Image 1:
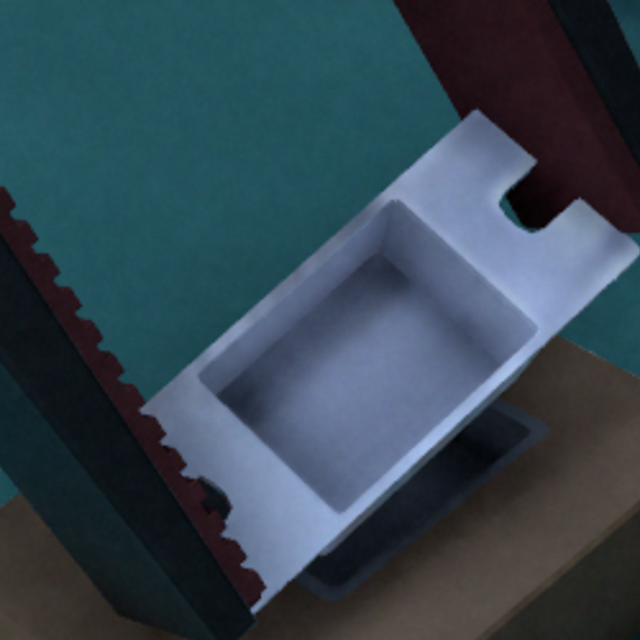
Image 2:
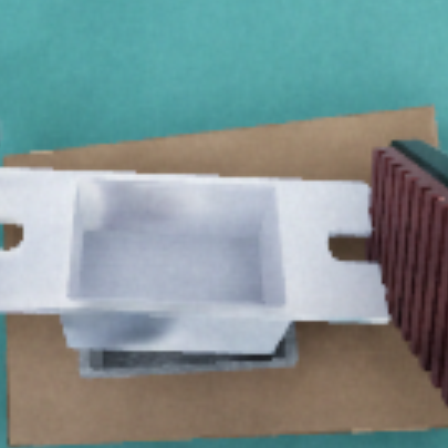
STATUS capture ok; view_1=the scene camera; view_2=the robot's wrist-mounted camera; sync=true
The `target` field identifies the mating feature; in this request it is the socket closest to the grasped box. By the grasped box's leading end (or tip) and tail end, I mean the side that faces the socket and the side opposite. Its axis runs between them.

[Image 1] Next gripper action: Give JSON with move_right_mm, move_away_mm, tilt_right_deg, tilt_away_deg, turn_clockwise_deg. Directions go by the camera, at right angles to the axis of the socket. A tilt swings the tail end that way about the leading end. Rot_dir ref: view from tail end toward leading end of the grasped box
{"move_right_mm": 0.5, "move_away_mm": -0.4, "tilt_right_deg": -8, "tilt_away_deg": 28, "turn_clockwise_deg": -1}
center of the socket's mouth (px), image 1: [352, 458]
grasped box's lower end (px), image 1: [349, 397]
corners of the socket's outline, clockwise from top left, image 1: [170, 485], [367, 338], [534, 430], [335, 590]
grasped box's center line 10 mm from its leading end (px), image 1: [362, 367]
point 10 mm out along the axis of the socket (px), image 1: [353, 394]
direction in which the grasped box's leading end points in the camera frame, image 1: [0.04, 0.34, 0.94]
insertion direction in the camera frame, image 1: [0.11, 0.74, 0.66]
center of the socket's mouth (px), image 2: [181, 292]
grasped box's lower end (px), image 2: [171, 290]
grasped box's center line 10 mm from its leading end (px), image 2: [175, 256]
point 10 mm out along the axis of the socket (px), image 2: [169, 285]
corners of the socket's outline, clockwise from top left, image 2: [84, 231], [275, 212], [286, 358], [89, 370]
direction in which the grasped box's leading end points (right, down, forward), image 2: [-0.07, 0.55, 0.84]
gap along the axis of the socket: 9.1 mm
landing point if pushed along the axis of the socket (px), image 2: [181, 296]
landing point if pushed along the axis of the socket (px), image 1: [348, 455]
